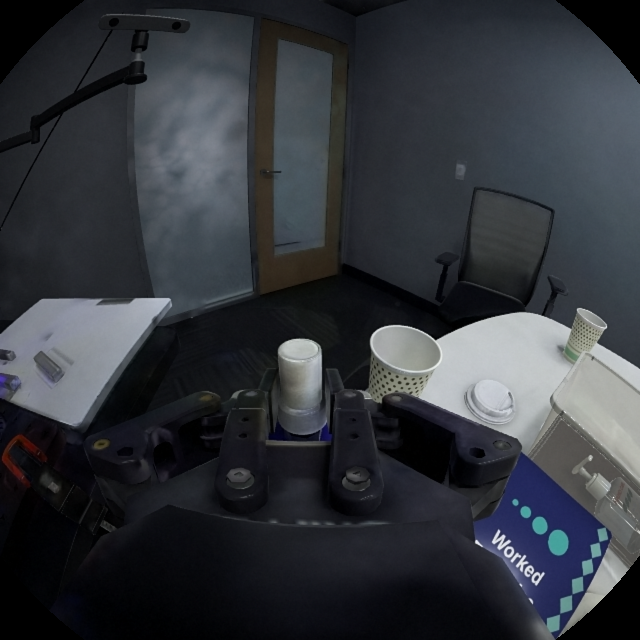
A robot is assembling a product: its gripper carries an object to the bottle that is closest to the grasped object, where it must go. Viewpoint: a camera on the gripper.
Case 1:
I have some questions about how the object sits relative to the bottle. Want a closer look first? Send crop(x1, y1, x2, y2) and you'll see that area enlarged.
crop(230, 330, 370, 470)
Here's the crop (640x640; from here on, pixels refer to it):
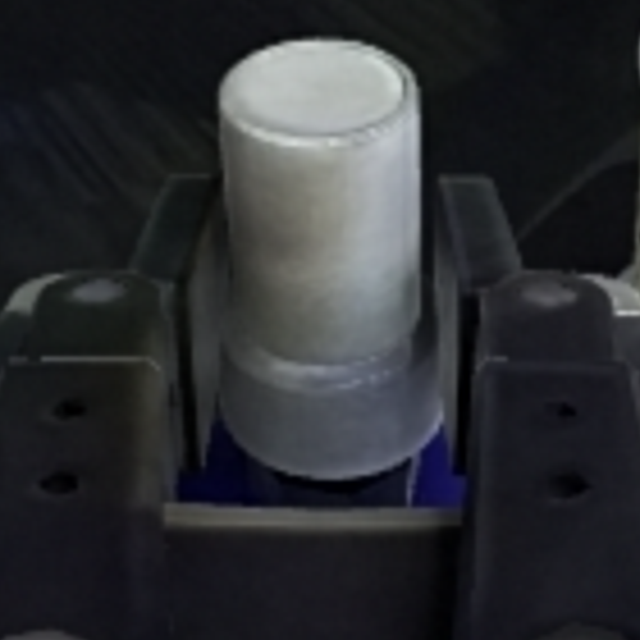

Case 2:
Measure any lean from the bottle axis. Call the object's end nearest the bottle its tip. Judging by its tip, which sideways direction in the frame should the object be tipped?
Left

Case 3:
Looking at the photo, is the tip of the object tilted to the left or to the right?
To the right.

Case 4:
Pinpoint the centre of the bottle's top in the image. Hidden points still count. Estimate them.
(334, 425)

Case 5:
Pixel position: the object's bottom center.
(333, 397)

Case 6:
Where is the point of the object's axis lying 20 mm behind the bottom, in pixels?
(327, 279)

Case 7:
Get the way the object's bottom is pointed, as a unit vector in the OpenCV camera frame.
[0.00, 0.90, 0.43]

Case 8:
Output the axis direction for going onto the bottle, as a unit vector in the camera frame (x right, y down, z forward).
[-0.04, 0.86, 0.51]

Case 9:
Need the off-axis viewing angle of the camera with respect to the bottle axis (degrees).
38

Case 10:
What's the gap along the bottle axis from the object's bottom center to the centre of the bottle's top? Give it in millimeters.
5.6 mm

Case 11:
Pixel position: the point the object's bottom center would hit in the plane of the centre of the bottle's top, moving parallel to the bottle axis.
(333, 423)

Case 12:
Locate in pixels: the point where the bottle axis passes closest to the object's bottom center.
(333, 398)
